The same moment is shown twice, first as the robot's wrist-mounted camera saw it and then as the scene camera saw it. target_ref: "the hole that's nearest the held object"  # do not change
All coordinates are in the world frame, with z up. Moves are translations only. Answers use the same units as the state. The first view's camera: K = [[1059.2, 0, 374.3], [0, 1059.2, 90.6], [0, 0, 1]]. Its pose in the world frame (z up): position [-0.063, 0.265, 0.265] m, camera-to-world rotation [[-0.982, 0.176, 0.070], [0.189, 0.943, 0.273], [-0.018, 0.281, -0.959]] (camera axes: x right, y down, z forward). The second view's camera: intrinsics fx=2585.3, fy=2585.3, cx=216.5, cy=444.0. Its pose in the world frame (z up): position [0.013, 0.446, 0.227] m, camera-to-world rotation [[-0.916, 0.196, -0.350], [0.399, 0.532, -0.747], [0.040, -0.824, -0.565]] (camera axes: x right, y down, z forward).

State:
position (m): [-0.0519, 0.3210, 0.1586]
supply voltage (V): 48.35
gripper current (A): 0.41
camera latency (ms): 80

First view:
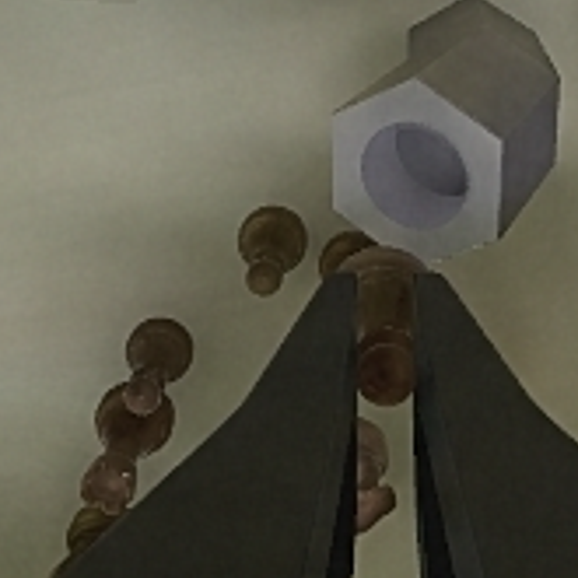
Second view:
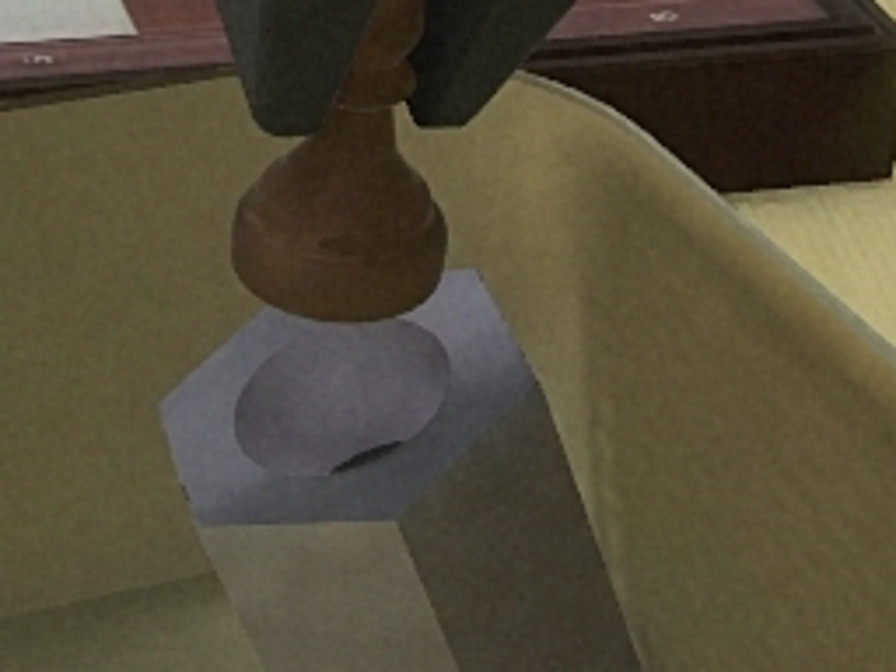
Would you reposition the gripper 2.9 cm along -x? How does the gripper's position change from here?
[-0.0290, 0.0000, 0.0000]
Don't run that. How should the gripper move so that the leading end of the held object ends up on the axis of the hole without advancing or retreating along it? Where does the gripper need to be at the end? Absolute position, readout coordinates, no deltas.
[-0.0511, 0.3121, 0.1579]
